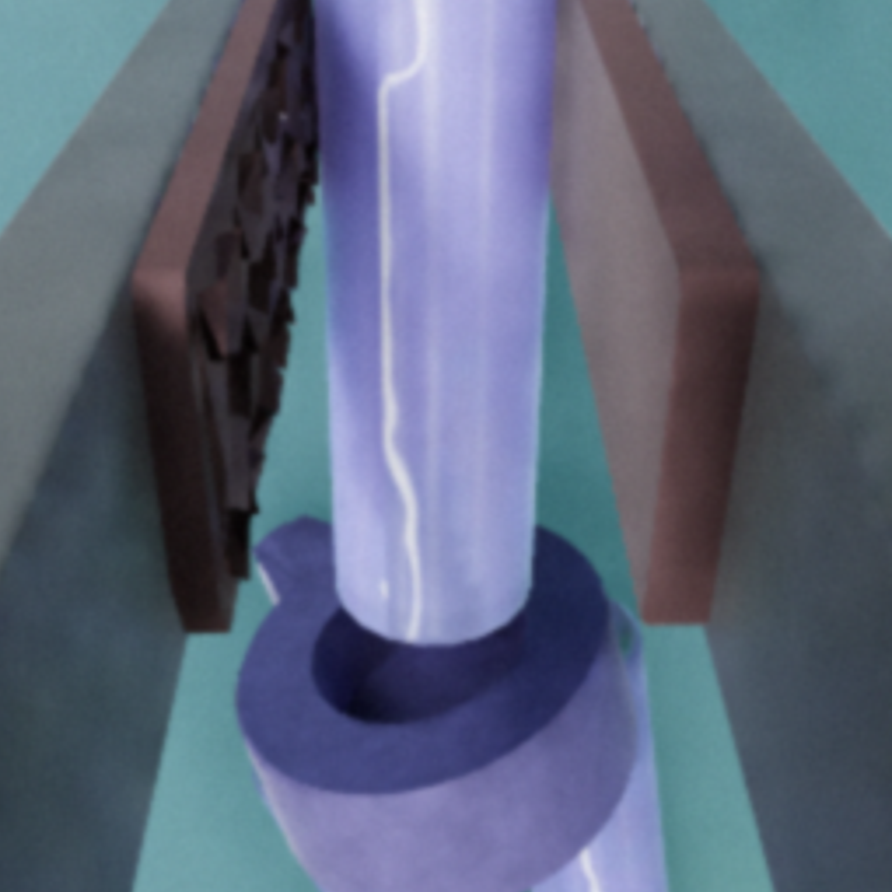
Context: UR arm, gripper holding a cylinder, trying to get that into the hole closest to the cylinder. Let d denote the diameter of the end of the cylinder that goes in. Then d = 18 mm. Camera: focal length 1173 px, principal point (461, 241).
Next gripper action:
Tilt the cylinder's back end 14° left and 4° away from the camera, pivoting on its leading end. Move the cylinder 2.9 mm left and 7.5 mm away from the camera. Then push it straight in.
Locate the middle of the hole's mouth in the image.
(419, 635)
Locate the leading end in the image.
(433, 584)
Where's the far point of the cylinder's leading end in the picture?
(414, 525)
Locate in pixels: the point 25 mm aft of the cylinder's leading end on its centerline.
(435, 350)
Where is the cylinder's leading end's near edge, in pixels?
(455, 652)
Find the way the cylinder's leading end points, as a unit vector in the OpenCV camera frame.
[-0.02, 0.92, 0.40]
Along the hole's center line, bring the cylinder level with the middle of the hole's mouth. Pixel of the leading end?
(462, 673)
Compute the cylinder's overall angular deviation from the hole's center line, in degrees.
15
